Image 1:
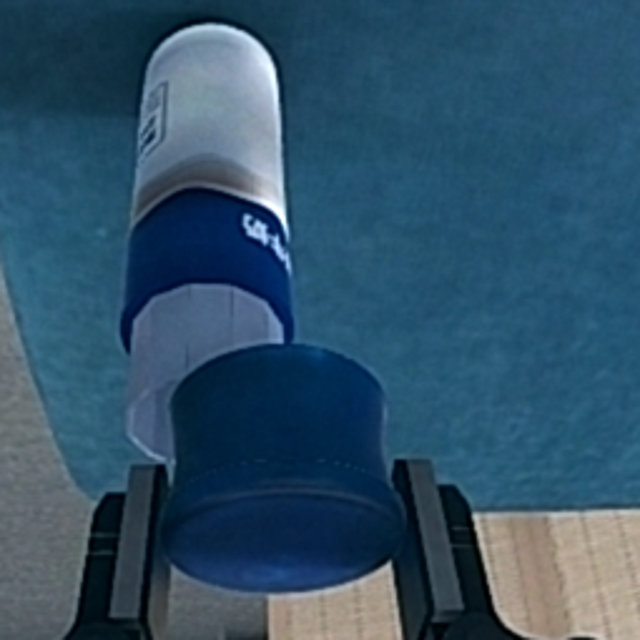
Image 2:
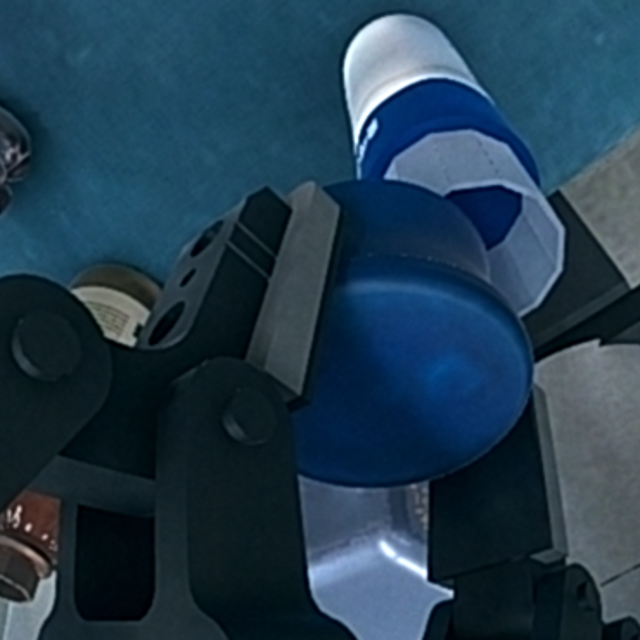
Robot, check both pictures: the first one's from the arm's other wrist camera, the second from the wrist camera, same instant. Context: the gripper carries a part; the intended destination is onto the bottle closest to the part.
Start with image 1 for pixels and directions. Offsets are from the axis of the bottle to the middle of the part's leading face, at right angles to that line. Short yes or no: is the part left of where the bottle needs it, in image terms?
No

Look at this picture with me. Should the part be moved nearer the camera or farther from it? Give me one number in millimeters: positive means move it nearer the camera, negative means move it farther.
-16.5 mm
